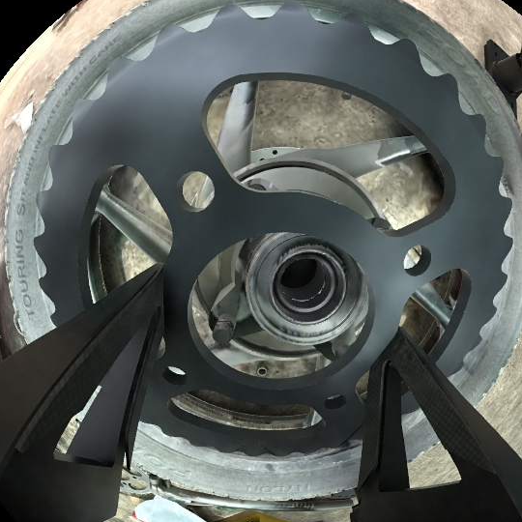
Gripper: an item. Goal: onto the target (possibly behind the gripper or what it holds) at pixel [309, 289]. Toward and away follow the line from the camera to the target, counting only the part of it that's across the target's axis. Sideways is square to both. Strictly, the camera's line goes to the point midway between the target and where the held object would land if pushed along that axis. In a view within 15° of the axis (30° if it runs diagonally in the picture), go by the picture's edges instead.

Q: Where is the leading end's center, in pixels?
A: (281, 317)

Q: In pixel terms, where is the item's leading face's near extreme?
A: (155, 41)

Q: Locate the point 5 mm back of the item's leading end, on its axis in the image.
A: (282, 326)

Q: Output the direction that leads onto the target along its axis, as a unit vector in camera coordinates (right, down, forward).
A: [-0.10, -0.27, 0.96]

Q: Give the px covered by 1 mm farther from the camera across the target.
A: 2.2

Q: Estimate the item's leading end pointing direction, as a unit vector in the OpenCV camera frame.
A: [-0.09, -0.47, 0.88]

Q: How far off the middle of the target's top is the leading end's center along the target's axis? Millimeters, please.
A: 26.8 mm

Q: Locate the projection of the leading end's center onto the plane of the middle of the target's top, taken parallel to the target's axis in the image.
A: (277, 294)

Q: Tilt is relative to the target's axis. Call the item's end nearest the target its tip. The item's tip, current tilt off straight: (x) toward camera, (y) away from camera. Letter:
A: x

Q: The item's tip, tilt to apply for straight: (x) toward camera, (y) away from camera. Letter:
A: y

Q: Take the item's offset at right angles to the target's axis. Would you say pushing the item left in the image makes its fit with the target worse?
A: Yes

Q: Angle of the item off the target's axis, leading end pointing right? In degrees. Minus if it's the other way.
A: 5

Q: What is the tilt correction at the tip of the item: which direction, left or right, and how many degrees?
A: Left, 5°
